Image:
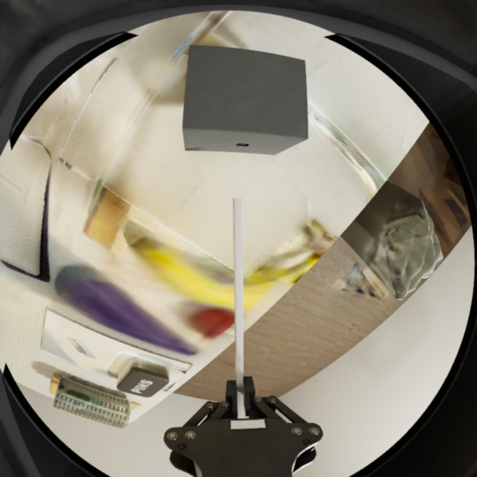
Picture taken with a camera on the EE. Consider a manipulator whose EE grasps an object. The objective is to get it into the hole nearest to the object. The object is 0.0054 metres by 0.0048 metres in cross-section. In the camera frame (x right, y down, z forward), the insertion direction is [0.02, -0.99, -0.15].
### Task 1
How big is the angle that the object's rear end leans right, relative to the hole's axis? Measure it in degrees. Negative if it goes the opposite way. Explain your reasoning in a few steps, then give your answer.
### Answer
Leading end at (237,198)
50 mm back along its center line: (238,278)
If it were straight, that would be at (235,278)
The difference has a component of 2.7 px right
At about 1.59 px/mm, that's 2.7 / 1.59 = 1.7 mm
Its rear end leans asin(1.7 / 50) = 2° that way, so its leading end points left
So: 2
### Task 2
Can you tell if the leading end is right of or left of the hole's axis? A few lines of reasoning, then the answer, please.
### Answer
Leading end at (237,198), hole at (242,145)
Gap along the axis ≈ 34.3 mm
Pushed straight in, it lands at (239,142)
Its miss has a component of 3.4 px left
Scale that way ≈ 1.62 px/mm
Offset = 3.4 / 1.62 = 2.1 mm
So: Left
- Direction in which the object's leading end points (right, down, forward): [-0.01, -0.99, -0.16]
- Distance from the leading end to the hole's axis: 7.7 mm
